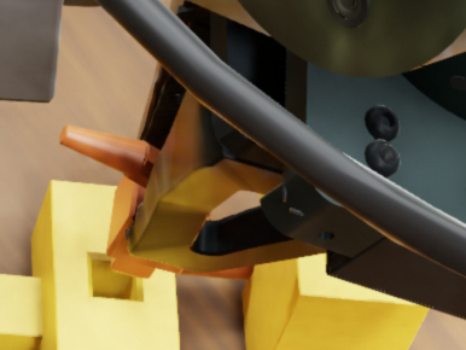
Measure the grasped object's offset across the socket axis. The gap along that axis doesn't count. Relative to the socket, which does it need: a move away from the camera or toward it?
toward
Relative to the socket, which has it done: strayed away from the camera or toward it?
away
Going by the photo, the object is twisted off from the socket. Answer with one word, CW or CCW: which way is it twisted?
CW
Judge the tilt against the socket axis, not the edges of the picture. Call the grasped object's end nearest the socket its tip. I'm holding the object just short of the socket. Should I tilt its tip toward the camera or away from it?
Toward the camera.
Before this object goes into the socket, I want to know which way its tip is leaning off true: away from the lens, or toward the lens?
Away from the lens
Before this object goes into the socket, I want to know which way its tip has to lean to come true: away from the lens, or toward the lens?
Toward the lens
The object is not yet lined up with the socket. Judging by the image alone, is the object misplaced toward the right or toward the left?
Toward the right
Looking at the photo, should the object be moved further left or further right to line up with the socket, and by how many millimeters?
Further left, 1 mm
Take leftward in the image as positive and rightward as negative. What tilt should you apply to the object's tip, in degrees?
-6°
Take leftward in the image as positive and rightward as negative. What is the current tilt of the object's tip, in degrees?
6°
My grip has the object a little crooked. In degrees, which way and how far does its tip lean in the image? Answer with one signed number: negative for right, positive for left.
6°
